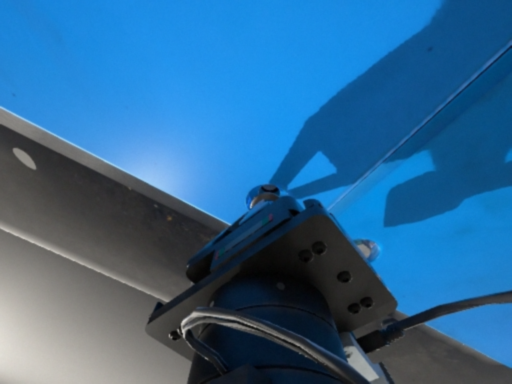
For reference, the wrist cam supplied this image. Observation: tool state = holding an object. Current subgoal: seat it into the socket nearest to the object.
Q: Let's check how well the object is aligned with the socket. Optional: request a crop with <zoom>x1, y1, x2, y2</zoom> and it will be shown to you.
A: <zoom>220, 160, 320, 260</zoom>
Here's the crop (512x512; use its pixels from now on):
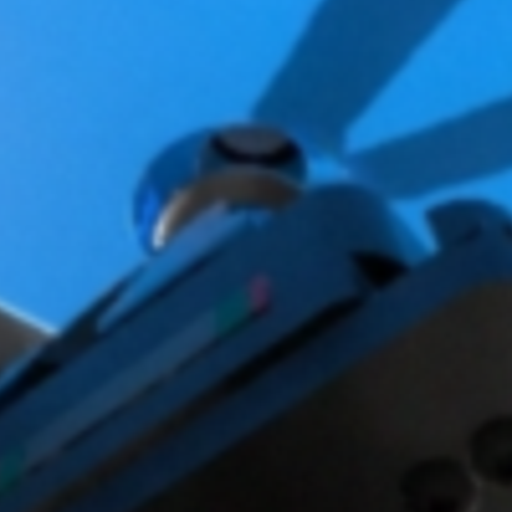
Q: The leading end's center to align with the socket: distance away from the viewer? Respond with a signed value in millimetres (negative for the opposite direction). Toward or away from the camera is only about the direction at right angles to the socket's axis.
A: 0
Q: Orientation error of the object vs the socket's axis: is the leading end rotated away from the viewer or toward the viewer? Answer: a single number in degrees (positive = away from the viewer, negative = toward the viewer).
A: 5
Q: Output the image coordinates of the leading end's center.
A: [243, 239]
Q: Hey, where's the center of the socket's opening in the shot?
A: [245, 220]
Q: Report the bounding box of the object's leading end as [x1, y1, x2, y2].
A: [157, 163, 331, 309]
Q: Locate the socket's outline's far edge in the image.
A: [234, 304]
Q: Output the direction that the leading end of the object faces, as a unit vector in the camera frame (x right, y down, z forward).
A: [0.09, -0.50, 0.86]
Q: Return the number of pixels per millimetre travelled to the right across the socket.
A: 5.7
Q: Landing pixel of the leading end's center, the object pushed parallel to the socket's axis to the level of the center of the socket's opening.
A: [246, 218]
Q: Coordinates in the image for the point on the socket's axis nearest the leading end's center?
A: [242, 241]
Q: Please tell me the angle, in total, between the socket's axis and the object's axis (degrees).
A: 6
